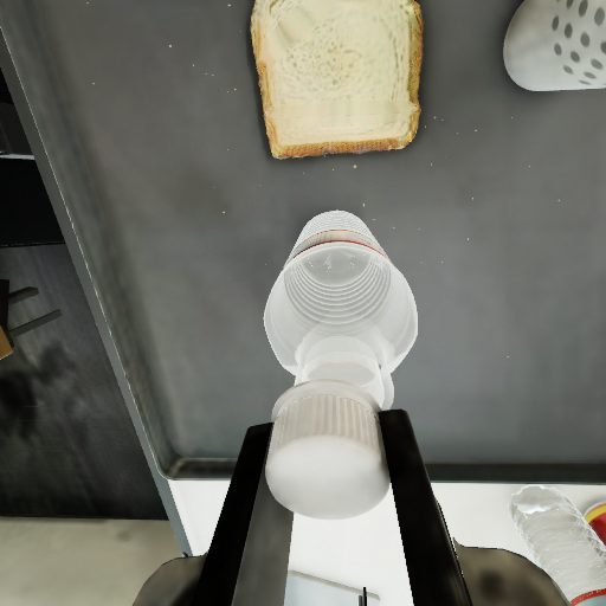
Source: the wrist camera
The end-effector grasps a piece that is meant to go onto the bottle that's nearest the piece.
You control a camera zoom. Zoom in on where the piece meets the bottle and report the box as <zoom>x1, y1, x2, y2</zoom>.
<zoom>190, 290, 430, 530</zoom>
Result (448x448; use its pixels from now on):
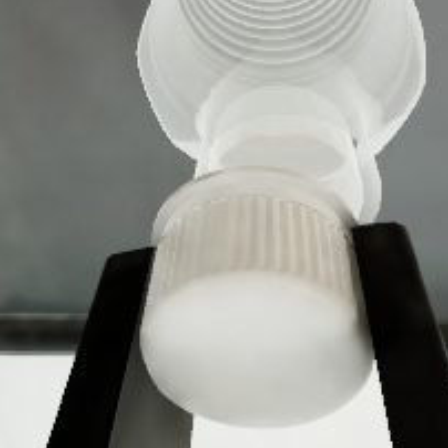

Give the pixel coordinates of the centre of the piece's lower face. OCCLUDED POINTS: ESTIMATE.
(255, 244)

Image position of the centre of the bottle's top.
(282, 198)

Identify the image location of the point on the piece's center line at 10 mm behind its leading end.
(255, 311)

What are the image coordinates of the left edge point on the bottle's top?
(204, 196)

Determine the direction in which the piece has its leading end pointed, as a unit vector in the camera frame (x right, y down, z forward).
[0.07, -0.44, 0.90]

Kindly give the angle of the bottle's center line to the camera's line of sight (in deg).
39

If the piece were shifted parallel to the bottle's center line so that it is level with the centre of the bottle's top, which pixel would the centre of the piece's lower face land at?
(256, 208)

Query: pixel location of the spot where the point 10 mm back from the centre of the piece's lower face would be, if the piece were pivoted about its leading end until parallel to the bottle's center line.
(253, 307)

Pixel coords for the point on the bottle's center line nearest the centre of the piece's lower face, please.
(284, 234)

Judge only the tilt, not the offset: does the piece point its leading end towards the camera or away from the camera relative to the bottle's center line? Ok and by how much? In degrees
4 degrees towards

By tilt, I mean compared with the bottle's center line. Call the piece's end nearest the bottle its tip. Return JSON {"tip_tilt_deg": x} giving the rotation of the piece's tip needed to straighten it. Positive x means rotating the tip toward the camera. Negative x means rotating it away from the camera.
{"tip_tilt_deg": -4}

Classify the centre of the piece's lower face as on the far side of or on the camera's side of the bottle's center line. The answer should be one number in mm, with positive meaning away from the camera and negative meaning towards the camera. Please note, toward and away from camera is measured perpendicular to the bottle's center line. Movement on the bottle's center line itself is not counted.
+1.9

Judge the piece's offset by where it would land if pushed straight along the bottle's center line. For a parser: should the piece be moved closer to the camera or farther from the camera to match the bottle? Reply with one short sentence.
It should be moved closer to the camera.

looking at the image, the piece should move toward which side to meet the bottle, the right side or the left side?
the right side
